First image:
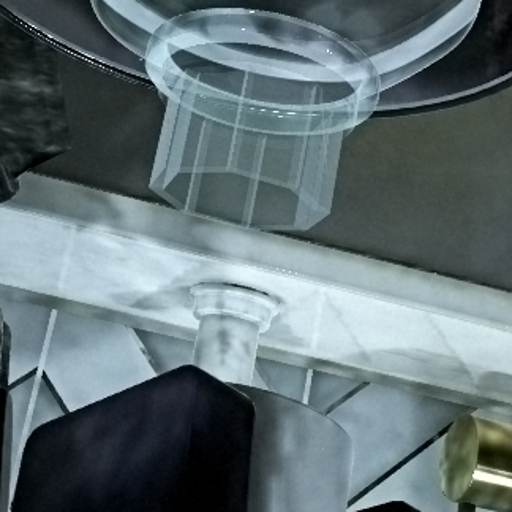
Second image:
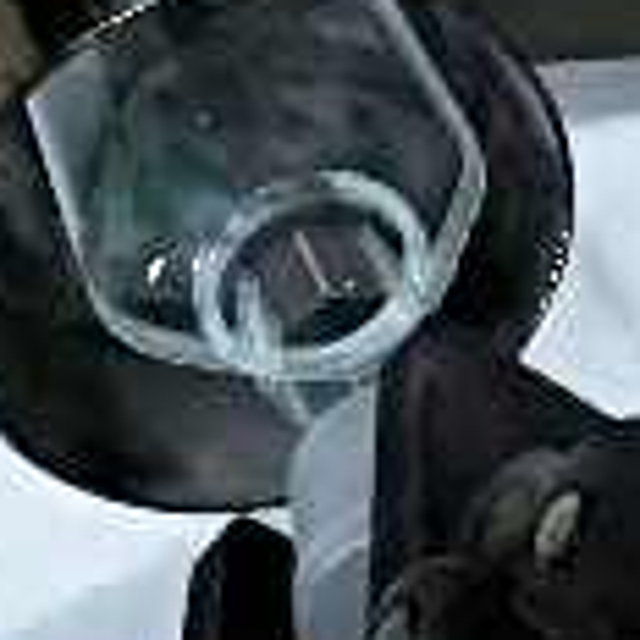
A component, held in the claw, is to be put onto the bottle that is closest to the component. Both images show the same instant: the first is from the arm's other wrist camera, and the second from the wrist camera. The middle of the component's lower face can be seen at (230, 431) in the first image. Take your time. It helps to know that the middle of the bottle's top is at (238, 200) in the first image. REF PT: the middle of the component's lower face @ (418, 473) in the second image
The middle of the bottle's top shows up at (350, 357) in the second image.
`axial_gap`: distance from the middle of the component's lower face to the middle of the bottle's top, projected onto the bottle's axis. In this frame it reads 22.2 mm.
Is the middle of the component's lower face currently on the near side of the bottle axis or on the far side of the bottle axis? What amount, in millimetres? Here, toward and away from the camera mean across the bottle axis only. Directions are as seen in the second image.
Near side, 3.1 mm
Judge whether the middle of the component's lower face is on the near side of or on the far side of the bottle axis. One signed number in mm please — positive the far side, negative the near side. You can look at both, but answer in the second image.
-3.1
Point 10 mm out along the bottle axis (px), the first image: (219, 298)
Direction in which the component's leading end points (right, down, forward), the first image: [0.16, -0.81, 0.57]
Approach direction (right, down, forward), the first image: [0.17, -0.91, 0.38]
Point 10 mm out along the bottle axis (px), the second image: (379, 420)
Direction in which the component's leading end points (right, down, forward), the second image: [-0.12, -0.61, 0.78]
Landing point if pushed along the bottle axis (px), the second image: (349, 330)
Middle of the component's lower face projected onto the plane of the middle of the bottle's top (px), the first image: (271, 208)
